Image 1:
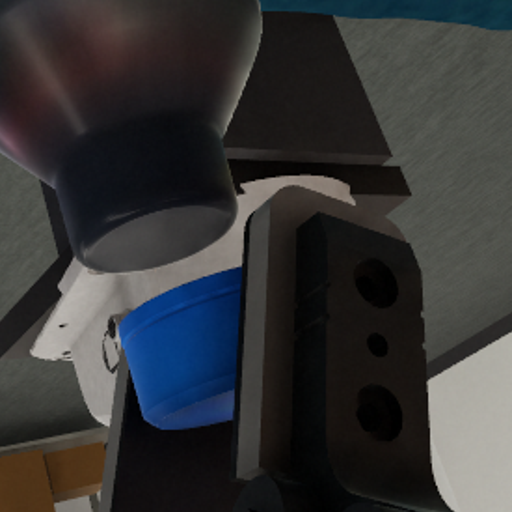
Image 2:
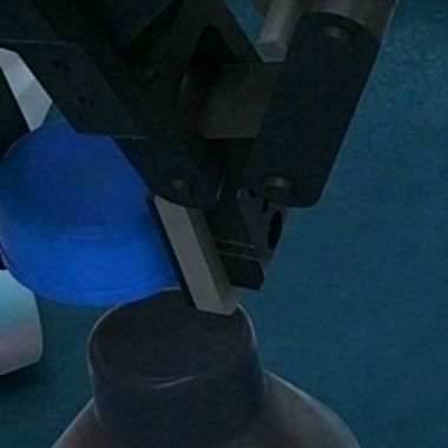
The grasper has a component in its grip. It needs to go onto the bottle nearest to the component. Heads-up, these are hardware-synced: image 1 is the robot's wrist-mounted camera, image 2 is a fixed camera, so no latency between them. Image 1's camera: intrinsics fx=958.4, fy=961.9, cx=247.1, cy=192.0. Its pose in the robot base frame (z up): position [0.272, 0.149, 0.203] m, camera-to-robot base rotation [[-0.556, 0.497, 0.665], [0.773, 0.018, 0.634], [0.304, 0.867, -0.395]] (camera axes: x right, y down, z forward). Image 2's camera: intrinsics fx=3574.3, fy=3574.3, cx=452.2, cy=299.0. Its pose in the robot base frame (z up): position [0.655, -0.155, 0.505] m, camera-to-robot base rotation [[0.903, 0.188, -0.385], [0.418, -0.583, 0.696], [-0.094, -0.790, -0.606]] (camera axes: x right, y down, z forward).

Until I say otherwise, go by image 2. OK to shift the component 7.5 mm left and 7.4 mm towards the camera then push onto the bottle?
Not yet. That move goes the wrong way. Tilt the component's back end 4° left and 2° away from the camera, pivoting on its leading end. Move the component 7.5 mm right and 7.4 mm towards the camera. Then slide it straight on.
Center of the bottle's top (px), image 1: (160, 239)
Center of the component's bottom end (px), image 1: (233, 299)
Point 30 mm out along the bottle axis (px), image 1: (215, 421)
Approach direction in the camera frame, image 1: [-0.30, -0.87, 0.39]
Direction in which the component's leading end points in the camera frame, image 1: [-0.27, -0.90, 0.34]
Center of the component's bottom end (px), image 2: (104, 241)
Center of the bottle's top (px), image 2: (168, 332)
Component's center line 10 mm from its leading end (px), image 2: (99, 192)
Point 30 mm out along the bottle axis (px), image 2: (141, 186)
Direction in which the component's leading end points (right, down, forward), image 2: [0.02, 0.78, 0.63]
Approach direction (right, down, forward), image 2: [0.09, 0.79, 0.61]
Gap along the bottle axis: 15.3 mm
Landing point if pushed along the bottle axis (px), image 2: (118, 314)
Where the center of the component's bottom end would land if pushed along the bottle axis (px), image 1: (203, 207)
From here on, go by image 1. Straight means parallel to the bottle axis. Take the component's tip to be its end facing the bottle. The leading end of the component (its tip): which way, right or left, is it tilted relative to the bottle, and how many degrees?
Right, 2°
